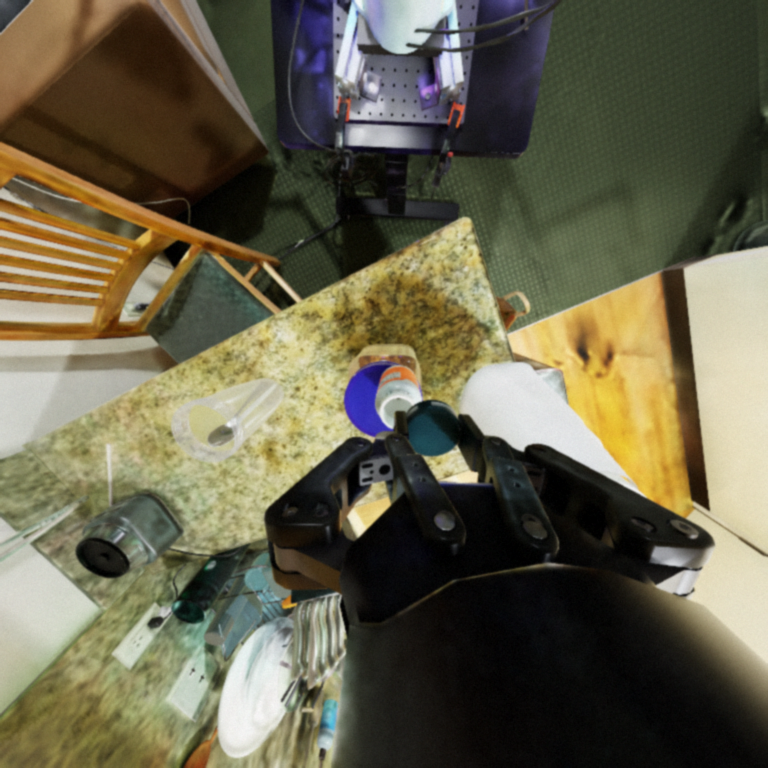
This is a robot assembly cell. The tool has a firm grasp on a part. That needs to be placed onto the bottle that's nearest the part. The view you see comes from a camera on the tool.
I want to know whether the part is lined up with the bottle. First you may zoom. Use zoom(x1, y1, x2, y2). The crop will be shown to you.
zoom(370, 350, 500, 480)
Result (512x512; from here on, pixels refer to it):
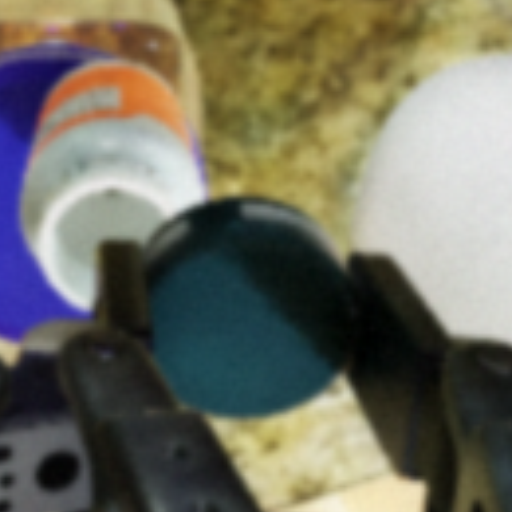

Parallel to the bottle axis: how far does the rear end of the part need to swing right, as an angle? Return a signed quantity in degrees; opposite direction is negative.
0

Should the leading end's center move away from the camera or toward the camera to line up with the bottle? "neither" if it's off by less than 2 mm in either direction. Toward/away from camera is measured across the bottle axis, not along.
away

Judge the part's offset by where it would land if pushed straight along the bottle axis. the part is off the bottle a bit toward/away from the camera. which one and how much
toward, 14.2 mm

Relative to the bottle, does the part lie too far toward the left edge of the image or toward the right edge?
It lies too far toward the right edge.
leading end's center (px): (236, 288)
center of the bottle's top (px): (112, 248)
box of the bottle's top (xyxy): [38, 178, 187, 315]
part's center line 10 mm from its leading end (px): (244, 321)
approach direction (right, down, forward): [0.06, -0.29, 0.95]
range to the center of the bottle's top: 23.3 cm
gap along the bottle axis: 56.0 mm
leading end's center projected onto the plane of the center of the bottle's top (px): (207, 182)
